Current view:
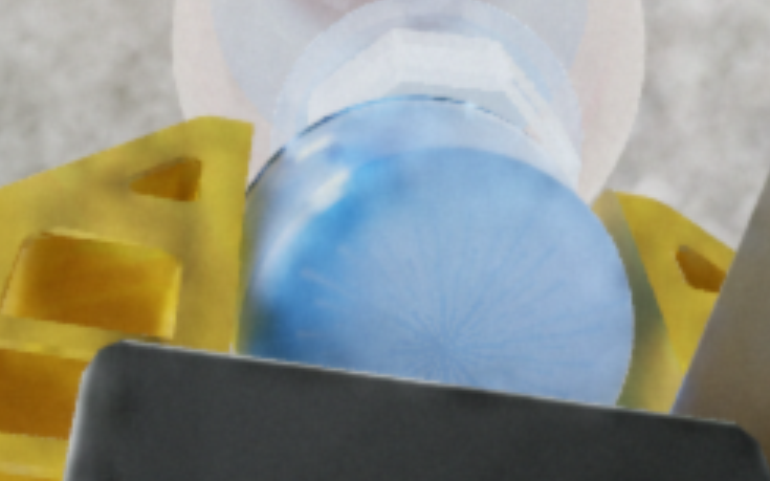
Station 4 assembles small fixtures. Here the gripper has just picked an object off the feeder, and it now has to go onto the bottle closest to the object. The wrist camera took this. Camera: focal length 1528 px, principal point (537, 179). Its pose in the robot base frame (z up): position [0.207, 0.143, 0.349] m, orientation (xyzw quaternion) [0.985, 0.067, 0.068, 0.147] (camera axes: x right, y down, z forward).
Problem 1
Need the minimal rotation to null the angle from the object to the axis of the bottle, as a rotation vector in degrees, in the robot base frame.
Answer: [3, -6, 0]

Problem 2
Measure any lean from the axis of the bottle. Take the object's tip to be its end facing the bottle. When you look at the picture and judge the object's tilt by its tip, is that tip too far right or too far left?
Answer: The tip is too far left.

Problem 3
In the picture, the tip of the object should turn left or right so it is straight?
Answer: right

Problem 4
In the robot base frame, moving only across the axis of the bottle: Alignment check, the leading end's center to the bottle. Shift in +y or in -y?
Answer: +y

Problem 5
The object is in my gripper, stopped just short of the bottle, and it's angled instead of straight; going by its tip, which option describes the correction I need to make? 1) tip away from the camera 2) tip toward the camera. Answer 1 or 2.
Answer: 2

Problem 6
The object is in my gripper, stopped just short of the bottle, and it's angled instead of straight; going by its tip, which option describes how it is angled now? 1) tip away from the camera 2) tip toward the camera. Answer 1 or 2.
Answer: 1

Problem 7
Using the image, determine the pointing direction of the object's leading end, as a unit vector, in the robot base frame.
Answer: [-0.10, -0.06, -0.99]

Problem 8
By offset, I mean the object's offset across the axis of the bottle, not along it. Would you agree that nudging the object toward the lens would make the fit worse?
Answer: No

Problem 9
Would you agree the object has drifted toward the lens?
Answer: No

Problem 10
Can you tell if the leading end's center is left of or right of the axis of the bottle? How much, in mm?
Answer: left, 3.4 mm
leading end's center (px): (408, 272)
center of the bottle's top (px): (437, 205)
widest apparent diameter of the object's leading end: 369 px
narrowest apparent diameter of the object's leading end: 344 px
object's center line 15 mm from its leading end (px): (435, 331)
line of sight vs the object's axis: 20°
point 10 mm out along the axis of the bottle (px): (443, 242)
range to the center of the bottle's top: 13.9 cm
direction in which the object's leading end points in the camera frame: [-0.22, -0.25, 0.94]

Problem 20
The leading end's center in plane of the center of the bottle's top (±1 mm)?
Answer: no
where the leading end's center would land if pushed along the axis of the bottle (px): (405, 249)
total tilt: 7°
